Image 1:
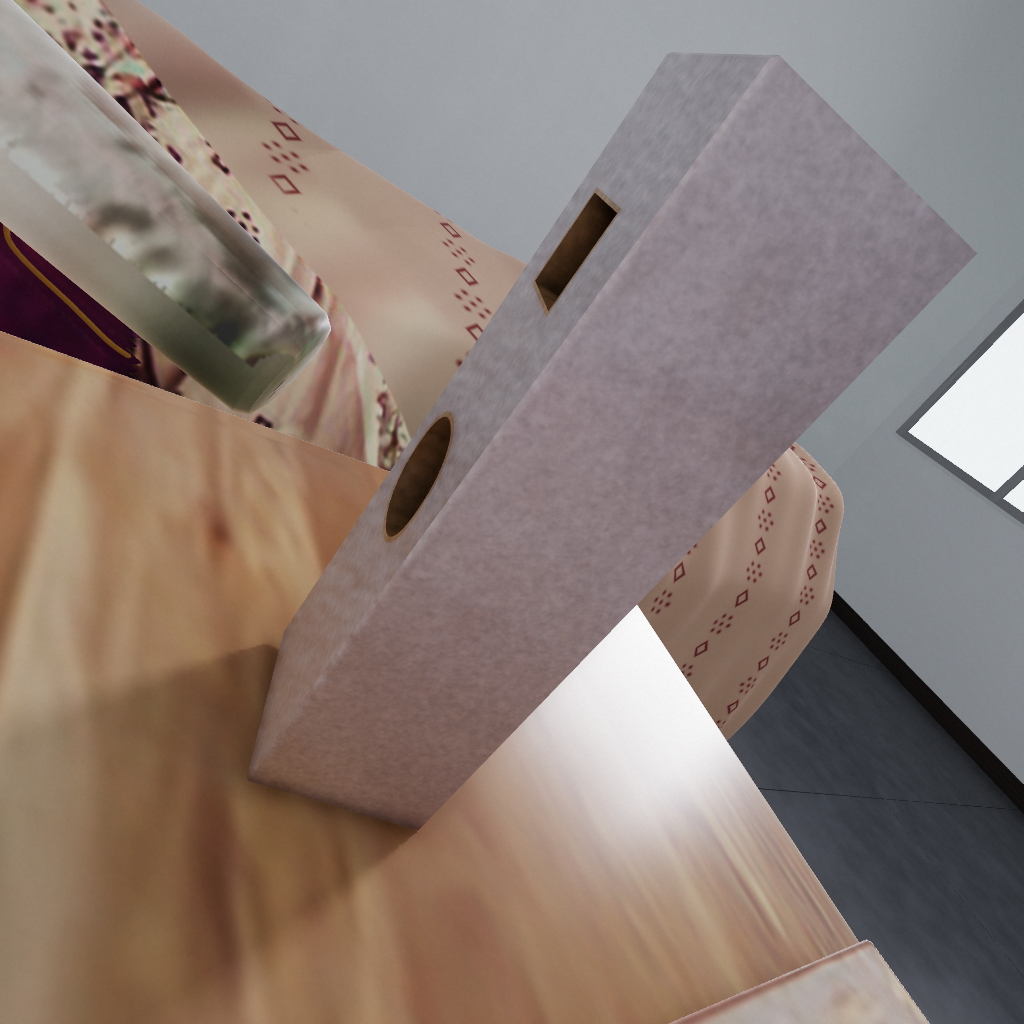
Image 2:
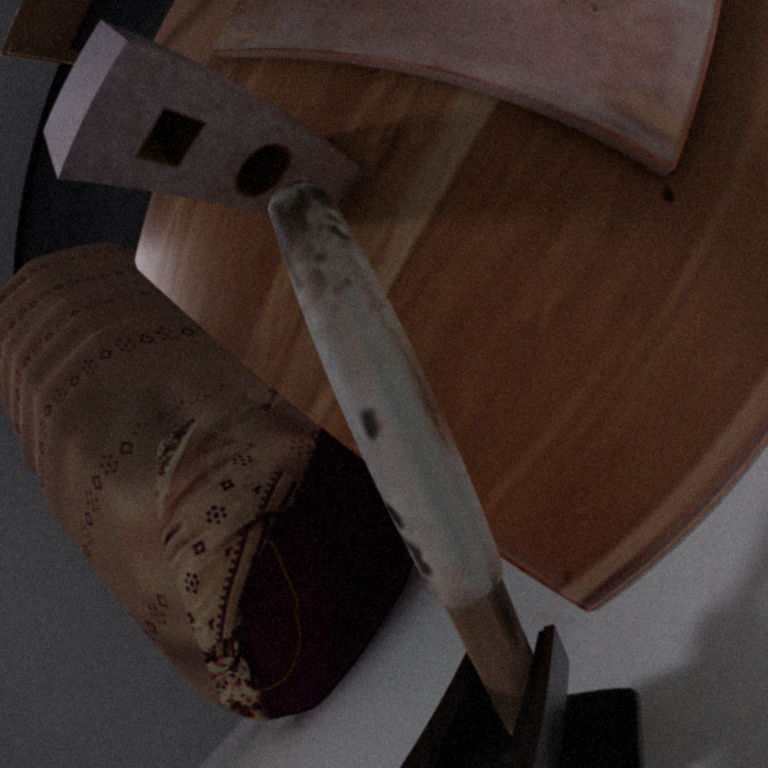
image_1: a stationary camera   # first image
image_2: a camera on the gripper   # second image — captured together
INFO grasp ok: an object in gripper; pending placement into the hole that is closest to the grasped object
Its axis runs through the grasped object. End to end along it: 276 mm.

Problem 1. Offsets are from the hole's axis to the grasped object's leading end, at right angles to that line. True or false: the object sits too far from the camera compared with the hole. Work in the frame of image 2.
False
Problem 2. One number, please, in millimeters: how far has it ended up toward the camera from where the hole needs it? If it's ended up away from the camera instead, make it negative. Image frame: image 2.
+9.9 mm
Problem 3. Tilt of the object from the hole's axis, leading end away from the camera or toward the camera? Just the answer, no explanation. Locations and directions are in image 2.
away
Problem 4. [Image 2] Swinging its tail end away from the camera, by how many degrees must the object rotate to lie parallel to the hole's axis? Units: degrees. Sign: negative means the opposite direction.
7
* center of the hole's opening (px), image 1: [417, 475]
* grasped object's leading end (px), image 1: [294, 374]
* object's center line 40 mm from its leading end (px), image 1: [97, 195]
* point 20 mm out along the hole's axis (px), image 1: [325, 428]
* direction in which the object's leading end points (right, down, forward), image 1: [0.71, 0.66, 0.25]
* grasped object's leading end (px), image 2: [295, 195]
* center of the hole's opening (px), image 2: [263, 170]
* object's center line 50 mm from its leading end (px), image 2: [344, 304]
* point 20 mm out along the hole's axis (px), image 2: [288, 195]
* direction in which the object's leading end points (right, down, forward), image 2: [-0.41, -0.90, 0.14]
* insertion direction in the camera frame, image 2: [-0.65, -0.75, 0.08]
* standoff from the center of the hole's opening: 29.6 mm
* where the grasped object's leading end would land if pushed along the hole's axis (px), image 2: [256, 157]
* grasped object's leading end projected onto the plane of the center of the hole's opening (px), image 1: [440, 452]
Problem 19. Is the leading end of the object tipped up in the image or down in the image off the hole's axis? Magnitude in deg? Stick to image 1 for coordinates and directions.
down, 15 deg
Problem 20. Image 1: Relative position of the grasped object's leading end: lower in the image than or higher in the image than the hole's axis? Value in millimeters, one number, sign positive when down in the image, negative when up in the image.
-6.1
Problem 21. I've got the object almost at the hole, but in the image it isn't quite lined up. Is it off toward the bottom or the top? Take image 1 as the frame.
top
